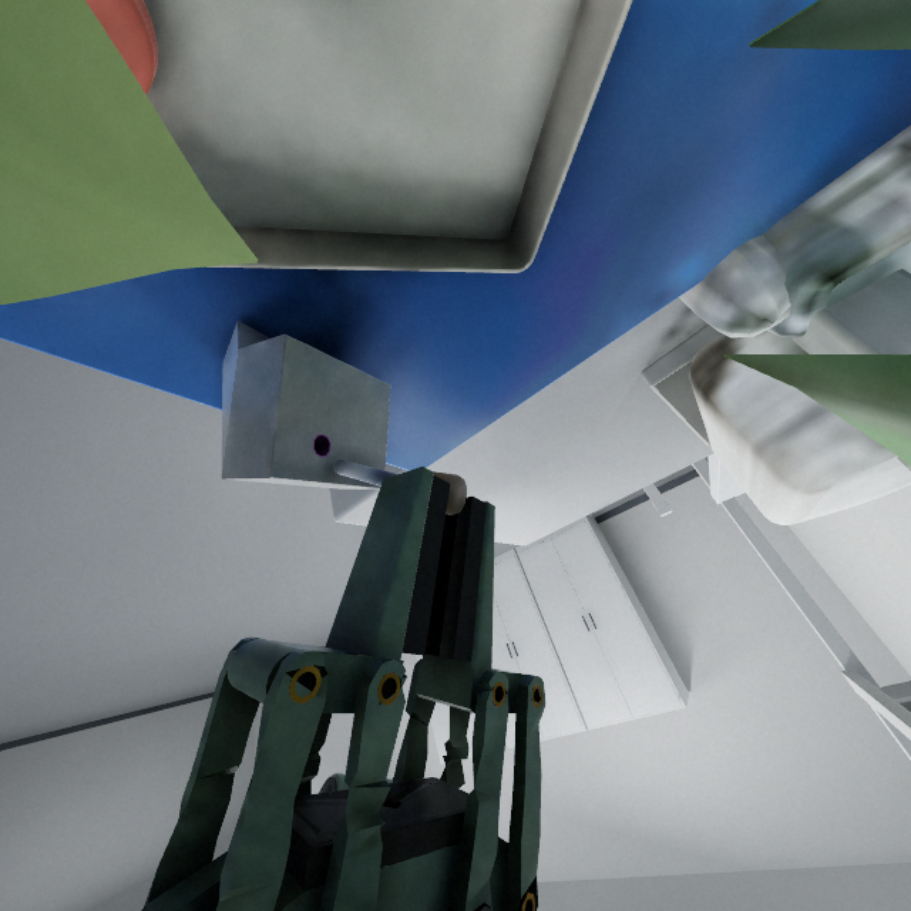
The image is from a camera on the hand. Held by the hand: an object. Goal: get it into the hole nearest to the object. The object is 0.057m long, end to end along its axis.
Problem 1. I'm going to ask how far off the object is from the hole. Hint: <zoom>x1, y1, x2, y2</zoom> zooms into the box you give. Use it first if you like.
<zoom>270, 380, 420, 530</zoom>
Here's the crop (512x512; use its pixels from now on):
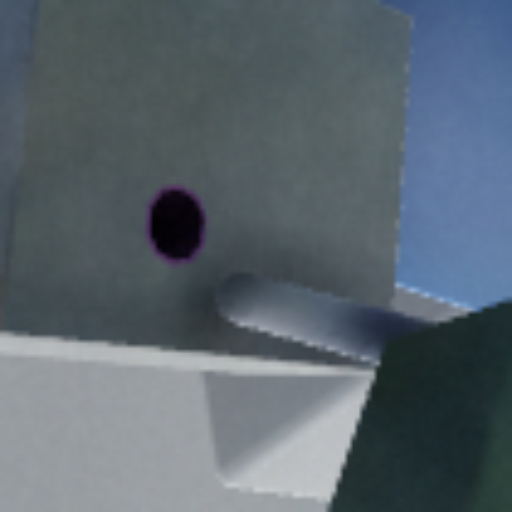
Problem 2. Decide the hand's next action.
Swing the object's rear end 11° up in the image and 3° toward the camera, pivoting on its leading end. Shift the object 0.0086 m up in the image and 0.0063 m toward the camera. Then slide it straight in.
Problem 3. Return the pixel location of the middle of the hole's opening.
(176, 225)
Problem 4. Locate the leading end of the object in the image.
(230, 295)
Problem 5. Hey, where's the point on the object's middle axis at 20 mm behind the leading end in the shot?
(364, 325)
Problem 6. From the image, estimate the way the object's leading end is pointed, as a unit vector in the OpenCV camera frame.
[-0.89, -0.15, 0.43]
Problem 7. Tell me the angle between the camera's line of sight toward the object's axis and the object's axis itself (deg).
47°
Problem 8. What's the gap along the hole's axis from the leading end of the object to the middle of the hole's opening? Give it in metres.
0.0010 m
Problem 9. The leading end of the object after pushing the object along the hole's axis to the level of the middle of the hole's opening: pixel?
(224, 295)
